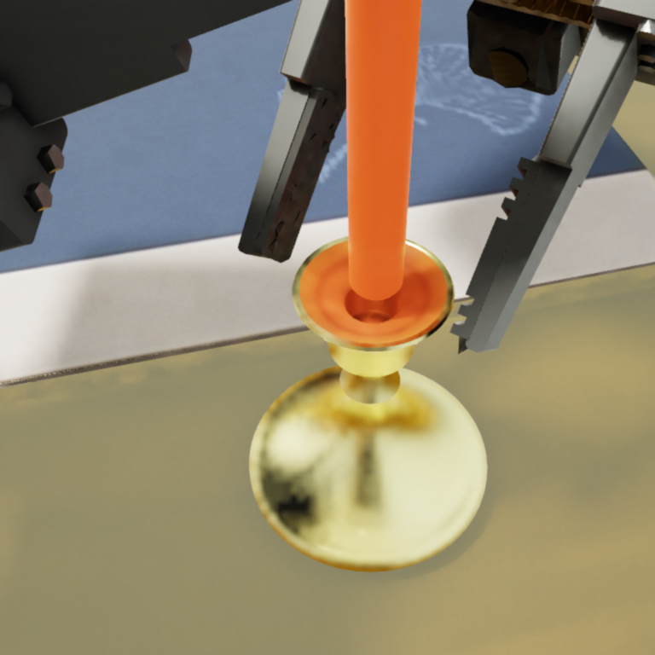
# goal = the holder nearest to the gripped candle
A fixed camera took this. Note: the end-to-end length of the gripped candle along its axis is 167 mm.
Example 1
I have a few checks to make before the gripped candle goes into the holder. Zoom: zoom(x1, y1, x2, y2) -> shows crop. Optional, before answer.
zoom(180, 130, 480, 430)
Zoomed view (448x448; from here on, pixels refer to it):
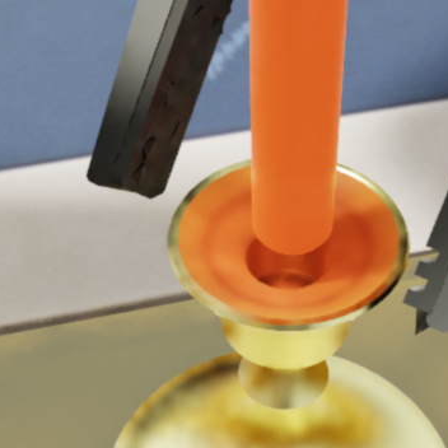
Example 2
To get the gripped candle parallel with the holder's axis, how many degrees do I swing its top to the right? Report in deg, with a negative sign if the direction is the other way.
0
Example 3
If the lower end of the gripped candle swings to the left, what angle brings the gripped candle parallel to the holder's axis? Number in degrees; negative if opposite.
0
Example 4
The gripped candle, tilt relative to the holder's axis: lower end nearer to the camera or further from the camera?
Further
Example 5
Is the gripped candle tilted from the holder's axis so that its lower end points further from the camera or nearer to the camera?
Further
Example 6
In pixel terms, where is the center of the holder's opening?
(287, 234)
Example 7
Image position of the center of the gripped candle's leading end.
(292, 226)
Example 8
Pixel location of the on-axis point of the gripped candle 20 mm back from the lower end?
(295, 128)
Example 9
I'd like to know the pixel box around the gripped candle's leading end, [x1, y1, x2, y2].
[252, 196, 332, 258]
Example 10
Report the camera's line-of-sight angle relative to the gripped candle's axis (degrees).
40
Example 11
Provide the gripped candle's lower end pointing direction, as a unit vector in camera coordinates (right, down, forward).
[0.03, 0.59, 0.81]
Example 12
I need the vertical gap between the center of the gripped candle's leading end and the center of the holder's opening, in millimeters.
1.4
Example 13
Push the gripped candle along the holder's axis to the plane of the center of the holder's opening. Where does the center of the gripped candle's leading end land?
(292, 233)
